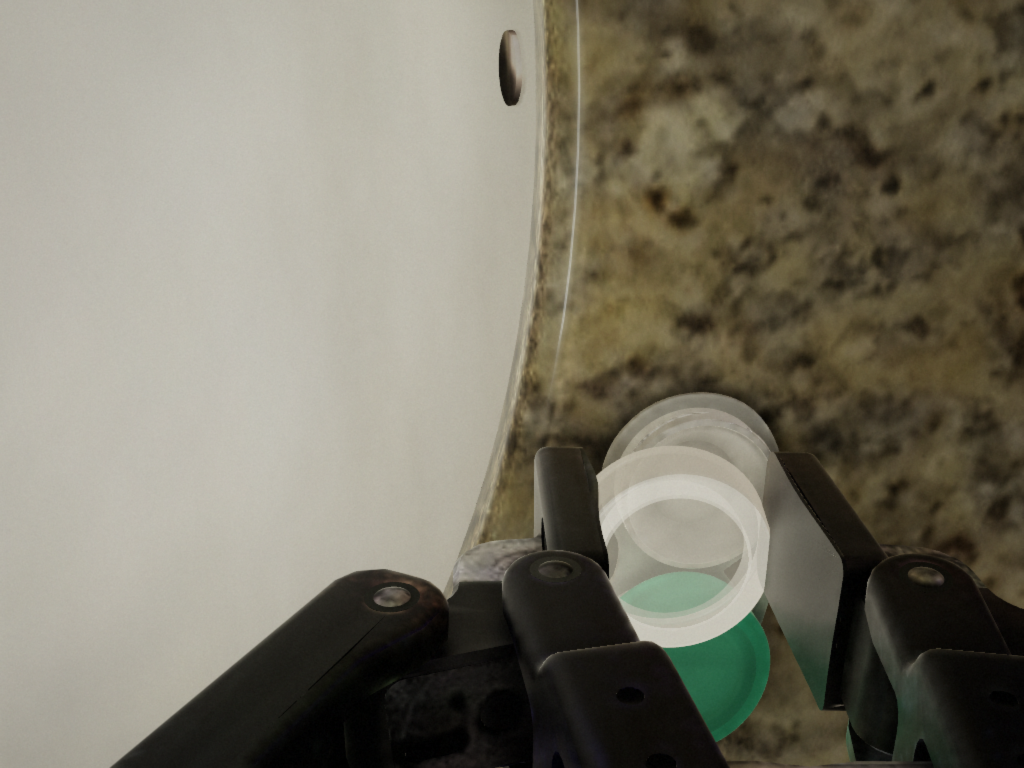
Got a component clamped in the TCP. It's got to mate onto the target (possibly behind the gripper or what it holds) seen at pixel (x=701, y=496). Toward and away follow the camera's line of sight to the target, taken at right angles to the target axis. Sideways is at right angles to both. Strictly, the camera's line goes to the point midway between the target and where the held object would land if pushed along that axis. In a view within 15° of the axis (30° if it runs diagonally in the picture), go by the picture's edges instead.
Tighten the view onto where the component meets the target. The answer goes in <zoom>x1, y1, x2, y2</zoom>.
<zoom>370, 278, 860, 768</zoom>
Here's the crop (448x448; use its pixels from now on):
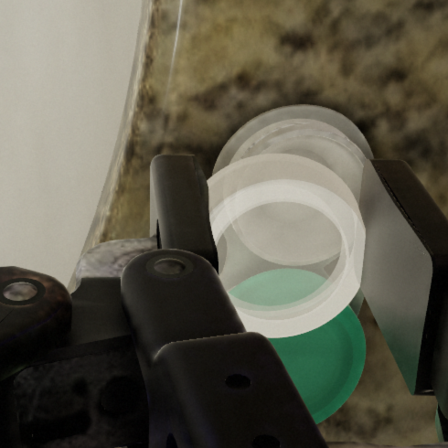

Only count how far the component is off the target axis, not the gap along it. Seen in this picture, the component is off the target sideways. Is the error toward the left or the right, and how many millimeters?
Toward the left, 8.3 mm

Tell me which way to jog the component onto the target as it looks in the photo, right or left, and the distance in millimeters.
Right, 8.3 millimeters

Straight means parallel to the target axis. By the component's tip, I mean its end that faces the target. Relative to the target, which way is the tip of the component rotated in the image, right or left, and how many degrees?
Right, 4.9 degrees

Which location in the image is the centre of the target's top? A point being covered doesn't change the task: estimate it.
x=303, y=199

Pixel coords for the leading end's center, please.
x=270, y=237

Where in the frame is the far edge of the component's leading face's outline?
x=313, y=304

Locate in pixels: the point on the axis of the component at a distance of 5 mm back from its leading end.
x=275, y=250

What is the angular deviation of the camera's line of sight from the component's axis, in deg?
29.1

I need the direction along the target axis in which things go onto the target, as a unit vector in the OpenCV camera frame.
[-0.11, -0.31, 0.94]

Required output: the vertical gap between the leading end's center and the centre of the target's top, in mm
8.8
